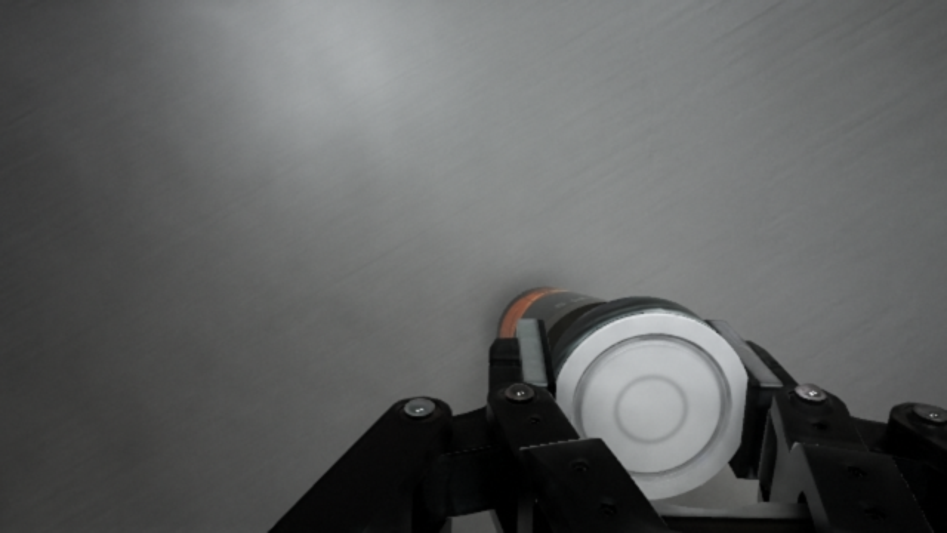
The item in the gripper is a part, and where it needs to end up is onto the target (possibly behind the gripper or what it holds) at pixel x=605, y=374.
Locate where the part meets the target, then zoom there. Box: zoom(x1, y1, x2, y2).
zoom(450, 180, 760, 490)
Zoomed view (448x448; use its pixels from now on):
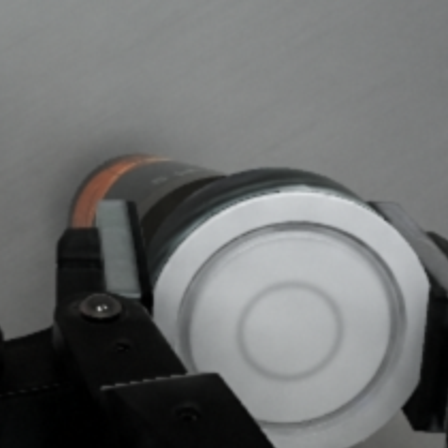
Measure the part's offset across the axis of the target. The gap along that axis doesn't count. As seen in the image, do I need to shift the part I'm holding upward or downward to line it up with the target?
downward
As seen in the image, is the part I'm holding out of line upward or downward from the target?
upward
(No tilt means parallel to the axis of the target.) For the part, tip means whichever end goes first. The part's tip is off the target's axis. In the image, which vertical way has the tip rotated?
Up
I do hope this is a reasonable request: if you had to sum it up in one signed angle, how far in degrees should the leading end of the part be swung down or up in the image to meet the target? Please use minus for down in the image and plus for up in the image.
-11°
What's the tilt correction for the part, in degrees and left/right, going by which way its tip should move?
5° left
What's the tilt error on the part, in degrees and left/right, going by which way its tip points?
5° right
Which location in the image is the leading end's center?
[268, 296]
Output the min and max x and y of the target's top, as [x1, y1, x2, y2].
[120, 176, 325, 385]
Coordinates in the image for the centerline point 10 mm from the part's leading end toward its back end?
[285, 323]
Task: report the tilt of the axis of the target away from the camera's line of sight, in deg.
19
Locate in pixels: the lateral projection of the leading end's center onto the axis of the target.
[291, 326]
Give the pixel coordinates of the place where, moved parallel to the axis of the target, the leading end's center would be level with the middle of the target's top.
[205, 256]
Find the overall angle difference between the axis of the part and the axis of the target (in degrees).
12
